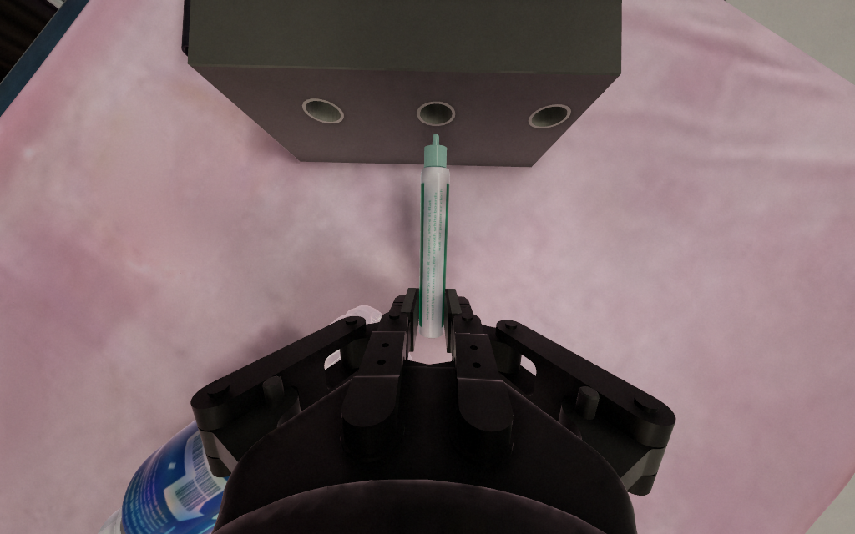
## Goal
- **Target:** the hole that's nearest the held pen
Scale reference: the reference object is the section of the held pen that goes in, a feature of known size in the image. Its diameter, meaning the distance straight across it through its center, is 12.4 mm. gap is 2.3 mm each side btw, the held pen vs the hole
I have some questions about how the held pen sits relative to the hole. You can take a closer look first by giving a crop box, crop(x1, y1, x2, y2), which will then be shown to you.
crop(370, 80, 540, 250)
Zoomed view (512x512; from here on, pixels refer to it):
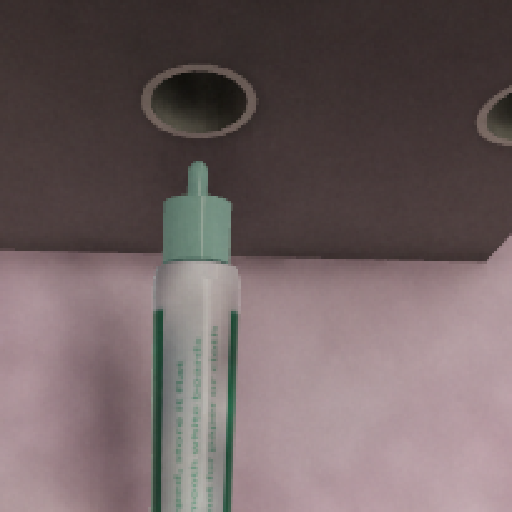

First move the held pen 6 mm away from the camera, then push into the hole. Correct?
No. That move goes the wrong way. Tilt the held pen's tail end 13° towards the camera, pivoting on its leading end. Move the held pen 6 mm towards the camera. Then push it straight in.
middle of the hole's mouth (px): [198, 103]
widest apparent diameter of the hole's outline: 97 px
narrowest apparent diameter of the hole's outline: 62 px
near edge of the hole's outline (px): [199, 70]
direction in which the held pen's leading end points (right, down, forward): [0.02, -0.98, -0.19]
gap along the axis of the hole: 7 mm
